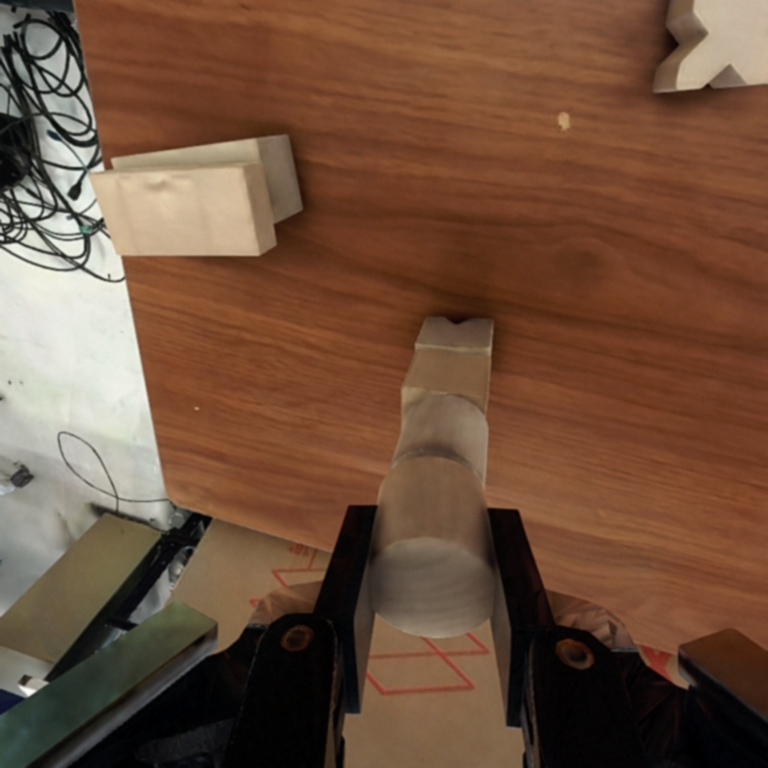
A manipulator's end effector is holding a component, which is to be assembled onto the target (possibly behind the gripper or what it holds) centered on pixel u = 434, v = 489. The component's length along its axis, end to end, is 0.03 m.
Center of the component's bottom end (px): x=431, y=500
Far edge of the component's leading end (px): x=424, y=541
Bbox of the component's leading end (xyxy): [378, 455, 485, 541]
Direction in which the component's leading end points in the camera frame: [0.10, -0.41, 0.91]
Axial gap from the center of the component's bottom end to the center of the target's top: 0.0101 m
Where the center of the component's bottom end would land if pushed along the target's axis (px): x=436, y=475
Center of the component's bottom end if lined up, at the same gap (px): x=429, y=515
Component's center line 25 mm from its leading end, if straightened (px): x=415, y=581
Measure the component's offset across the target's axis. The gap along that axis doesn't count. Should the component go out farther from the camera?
Yes
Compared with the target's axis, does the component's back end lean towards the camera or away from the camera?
Towards
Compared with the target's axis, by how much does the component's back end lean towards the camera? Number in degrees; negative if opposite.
8
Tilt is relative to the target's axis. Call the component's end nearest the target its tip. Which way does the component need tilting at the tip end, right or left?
Right
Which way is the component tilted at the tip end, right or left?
Left
